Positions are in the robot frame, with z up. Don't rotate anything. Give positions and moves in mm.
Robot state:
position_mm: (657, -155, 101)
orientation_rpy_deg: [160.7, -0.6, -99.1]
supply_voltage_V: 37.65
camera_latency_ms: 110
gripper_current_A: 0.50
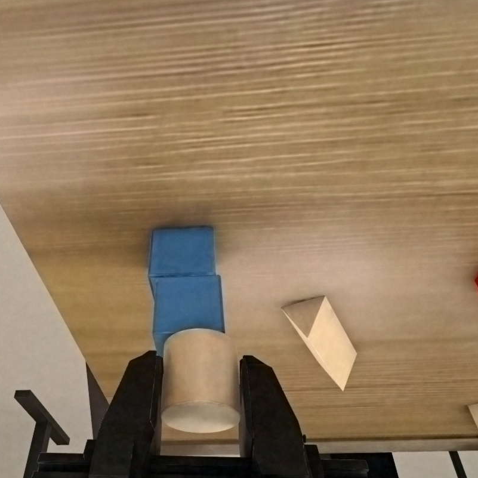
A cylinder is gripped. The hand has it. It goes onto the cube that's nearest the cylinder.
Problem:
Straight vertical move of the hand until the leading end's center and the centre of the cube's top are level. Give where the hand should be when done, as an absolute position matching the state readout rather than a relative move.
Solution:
(657, -155, 100)
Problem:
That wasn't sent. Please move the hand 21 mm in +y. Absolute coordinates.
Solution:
(657, -134, 101)
